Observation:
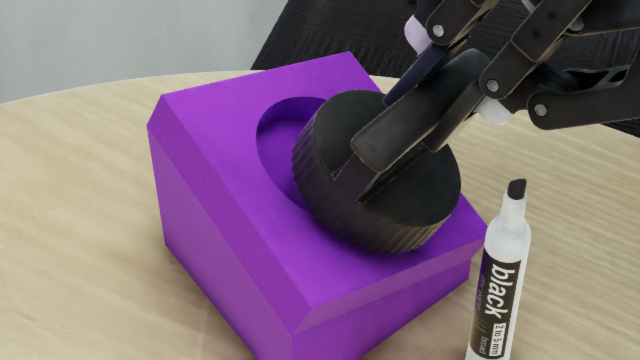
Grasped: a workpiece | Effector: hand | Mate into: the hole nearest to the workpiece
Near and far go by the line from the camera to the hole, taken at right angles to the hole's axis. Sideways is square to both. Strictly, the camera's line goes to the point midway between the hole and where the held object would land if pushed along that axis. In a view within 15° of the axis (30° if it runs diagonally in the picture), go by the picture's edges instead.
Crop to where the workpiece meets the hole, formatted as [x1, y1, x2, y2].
[180, 30, 510, 360]
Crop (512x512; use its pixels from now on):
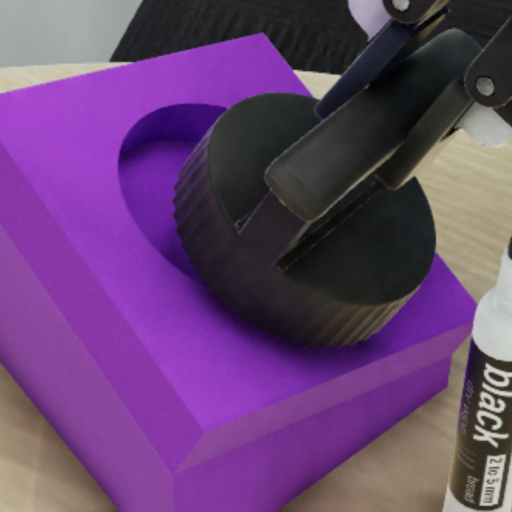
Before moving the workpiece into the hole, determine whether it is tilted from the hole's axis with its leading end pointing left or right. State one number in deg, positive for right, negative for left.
-3
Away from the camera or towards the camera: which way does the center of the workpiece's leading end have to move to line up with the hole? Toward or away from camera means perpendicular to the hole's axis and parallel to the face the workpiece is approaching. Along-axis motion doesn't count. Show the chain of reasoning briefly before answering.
Leading end at (287, 239), hole at (238, 201)
Gap along the axis ≈ 5.1 mm
Pushed straight in, it lands at (279, 250)
Its miss has a component of 17.3 px towards the camera
Scale that way ≈ 2.43 px/mm
Offset = 17.3 / 2.43 = 7.1 mm
So: Away
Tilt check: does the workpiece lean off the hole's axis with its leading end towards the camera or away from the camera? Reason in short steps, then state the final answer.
If it were straight, the workpiece would be seen about 49° from end-on
It's seen about 47° from end-on
Its back end leans 49 - 47 = 2° towards the camera, so its leading end points away from the camera
So: Away
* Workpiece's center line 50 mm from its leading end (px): (381, 127)
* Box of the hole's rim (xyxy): [117, 103, 354, 307]
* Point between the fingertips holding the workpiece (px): (372, 137)
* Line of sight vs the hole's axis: 49°
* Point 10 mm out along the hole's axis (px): (254, 178)
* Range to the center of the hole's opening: 51.6 cm
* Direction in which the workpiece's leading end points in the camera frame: [-0.44, 0.56, 0.70]
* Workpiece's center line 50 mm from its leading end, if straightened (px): (374, 117)
